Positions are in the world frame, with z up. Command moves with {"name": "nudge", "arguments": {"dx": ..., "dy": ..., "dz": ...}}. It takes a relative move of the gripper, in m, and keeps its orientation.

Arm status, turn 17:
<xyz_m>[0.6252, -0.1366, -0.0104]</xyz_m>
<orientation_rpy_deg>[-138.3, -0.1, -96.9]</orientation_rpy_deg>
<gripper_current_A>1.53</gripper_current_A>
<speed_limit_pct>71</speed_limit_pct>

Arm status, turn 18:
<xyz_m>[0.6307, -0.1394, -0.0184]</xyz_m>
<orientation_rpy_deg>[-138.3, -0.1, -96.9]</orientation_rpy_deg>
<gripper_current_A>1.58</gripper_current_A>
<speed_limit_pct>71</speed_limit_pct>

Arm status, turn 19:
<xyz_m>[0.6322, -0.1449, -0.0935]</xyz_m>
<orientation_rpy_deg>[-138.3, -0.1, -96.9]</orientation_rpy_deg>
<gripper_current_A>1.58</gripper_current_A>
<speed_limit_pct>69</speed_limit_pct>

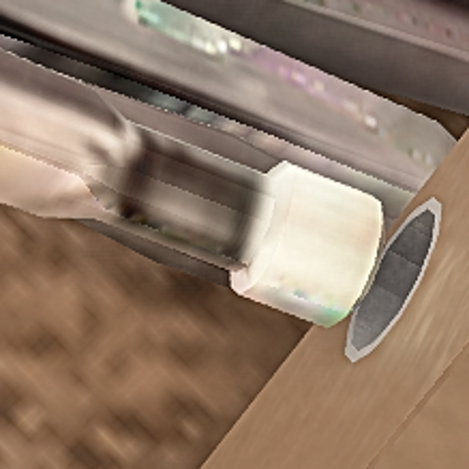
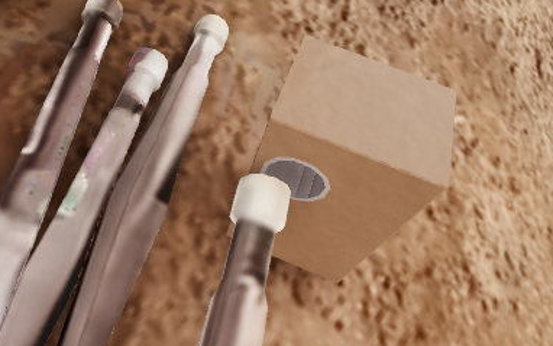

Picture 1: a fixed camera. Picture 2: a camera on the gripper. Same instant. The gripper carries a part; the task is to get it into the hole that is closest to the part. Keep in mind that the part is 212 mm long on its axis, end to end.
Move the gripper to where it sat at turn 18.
{"name": "nudge", "arguments": {"dx": -0.0015, "dy": 0.0055, "dz": 0.0751}}
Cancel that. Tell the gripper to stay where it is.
{"name": "nudge", "arguments": {"dx": 0.0000, "dy": 0.0000, "dz": 0.0000}}
